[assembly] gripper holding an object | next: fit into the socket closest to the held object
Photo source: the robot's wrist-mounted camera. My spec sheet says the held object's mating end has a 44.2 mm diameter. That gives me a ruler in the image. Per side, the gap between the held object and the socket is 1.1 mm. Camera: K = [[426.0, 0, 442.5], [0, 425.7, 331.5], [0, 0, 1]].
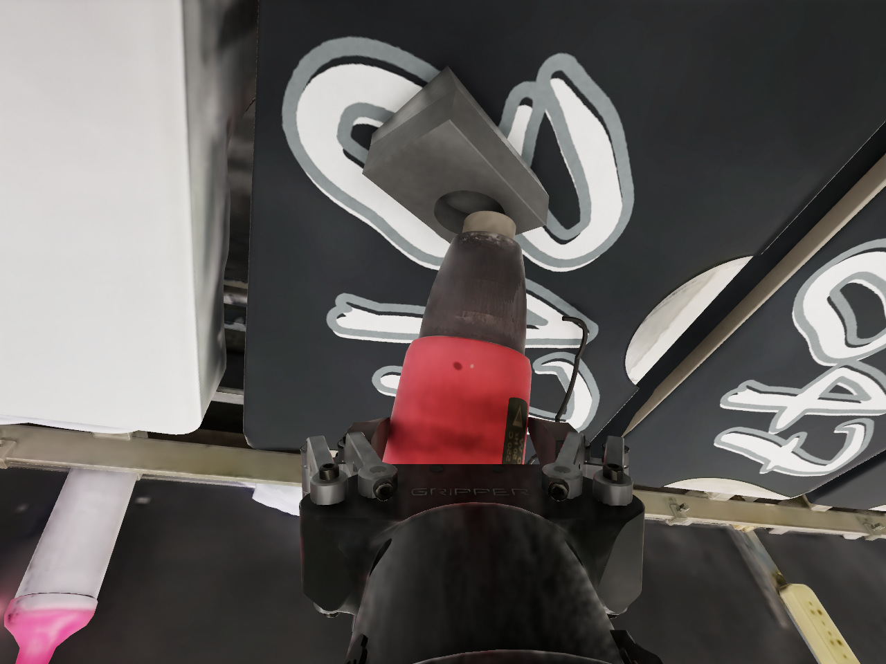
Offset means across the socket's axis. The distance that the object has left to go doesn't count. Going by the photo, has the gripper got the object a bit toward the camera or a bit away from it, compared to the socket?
A bit toward the camera, 8 mm.

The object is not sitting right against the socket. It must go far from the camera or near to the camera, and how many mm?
Far from the camera, by 8 mm.

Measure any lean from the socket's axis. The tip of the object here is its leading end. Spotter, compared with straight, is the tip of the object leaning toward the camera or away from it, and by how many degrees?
Toward the camera, 7.5°

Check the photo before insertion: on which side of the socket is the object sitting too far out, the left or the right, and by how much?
The right, 14 mm
